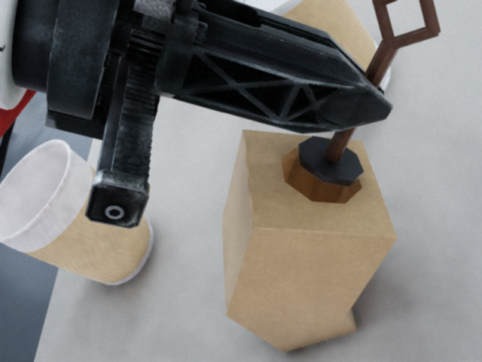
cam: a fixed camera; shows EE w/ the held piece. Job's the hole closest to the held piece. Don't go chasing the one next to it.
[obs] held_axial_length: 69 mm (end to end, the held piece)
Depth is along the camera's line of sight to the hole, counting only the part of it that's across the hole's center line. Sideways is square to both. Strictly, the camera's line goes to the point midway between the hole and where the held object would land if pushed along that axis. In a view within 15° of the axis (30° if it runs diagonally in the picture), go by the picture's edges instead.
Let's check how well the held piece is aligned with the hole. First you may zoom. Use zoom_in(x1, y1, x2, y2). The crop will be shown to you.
zoom_in(192, 0, 482, 290)
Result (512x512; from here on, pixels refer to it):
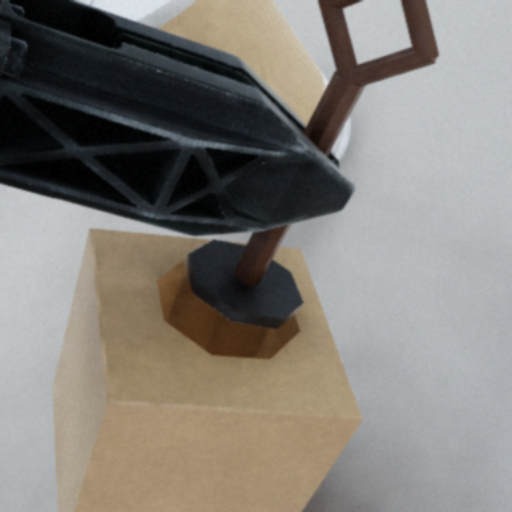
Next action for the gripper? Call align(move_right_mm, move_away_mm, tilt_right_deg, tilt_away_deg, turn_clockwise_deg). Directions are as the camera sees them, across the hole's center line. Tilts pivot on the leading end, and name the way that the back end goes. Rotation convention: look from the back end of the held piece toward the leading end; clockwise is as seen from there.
align(-1.1, -1.9, -4, -6, 0)
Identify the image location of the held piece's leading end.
[240, 287]
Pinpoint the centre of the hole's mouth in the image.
[227, 305]
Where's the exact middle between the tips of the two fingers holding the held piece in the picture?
[347, 185]
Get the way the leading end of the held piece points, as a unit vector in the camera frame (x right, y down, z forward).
[-0.28, 0.73, 0.63]
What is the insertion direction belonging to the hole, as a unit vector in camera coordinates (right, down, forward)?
[-0.18, 0.69, 0.70]
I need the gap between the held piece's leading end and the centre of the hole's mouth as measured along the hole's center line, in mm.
4.1 mm
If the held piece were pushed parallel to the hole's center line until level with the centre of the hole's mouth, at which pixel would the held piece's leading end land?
[234, 301]
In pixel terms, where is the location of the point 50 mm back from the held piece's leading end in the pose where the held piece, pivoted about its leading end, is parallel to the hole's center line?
[330, 75]
